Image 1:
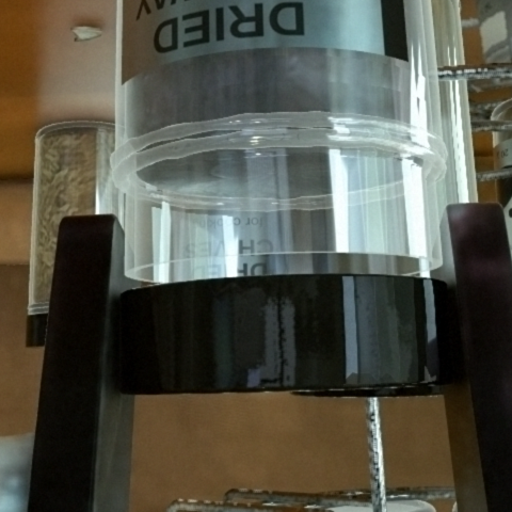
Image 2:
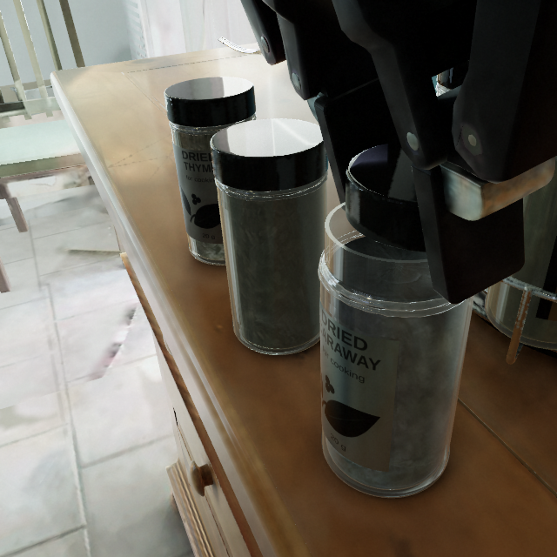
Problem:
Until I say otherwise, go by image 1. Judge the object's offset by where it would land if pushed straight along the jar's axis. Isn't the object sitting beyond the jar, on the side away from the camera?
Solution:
Yes
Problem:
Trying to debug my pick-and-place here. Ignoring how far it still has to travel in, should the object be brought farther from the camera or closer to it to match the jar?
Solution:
Closer
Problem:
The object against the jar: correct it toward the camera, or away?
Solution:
toward the camera
